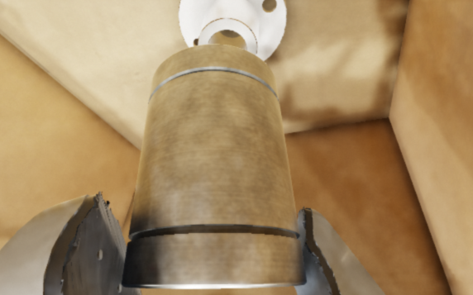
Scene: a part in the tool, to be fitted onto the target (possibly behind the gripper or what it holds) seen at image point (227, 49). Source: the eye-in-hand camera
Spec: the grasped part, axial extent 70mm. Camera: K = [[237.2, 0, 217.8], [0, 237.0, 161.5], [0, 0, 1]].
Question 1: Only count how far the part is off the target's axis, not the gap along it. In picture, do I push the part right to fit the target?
Yes

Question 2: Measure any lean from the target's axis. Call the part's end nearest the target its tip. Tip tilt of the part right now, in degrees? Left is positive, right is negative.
+8°

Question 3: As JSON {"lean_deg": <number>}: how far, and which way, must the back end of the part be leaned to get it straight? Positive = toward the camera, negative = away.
{"lean_deg": 5}

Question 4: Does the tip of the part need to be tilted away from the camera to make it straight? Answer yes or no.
yes

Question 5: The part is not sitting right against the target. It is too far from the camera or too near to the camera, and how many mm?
Too far from the camera, by 3.3 mm.

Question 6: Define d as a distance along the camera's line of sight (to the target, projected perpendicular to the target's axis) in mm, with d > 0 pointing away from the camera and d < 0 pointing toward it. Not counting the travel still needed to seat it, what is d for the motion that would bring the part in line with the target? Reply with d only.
-3.3
